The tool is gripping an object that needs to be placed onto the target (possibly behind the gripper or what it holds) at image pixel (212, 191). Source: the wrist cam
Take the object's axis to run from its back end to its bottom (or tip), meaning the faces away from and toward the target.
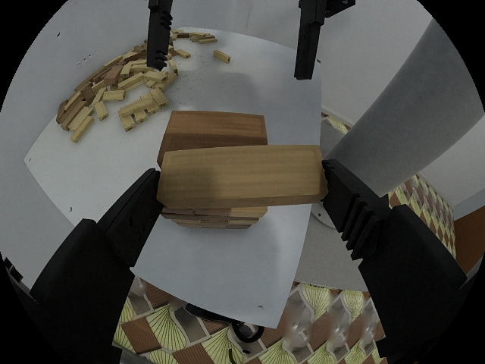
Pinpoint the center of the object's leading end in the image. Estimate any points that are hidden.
[242, 183]
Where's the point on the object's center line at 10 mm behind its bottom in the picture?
[241, 173]
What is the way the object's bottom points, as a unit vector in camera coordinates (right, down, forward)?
[0.04, 0.41, 0.91]
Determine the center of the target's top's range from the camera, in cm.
10.3 cm
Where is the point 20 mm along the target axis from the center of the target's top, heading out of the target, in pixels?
[212, 175]
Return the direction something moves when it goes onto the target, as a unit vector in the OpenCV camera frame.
[-0.14, 0.43, 0.89]
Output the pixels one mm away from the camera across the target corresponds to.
1.6
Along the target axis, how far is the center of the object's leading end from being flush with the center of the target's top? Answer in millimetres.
27 mm
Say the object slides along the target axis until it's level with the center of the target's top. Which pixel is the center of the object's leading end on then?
[235, 203]
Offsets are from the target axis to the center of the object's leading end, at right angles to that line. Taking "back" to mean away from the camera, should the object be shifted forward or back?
back
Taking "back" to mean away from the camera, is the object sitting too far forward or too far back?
too far forward
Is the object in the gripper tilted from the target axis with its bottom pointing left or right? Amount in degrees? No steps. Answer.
10 degrees right
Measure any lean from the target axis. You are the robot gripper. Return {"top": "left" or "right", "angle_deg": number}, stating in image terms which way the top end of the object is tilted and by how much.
{"top": "left", "angle_deg": 10}
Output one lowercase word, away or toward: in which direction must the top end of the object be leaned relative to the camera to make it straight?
away
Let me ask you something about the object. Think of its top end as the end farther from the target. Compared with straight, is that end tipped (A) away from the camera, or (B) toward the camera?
B
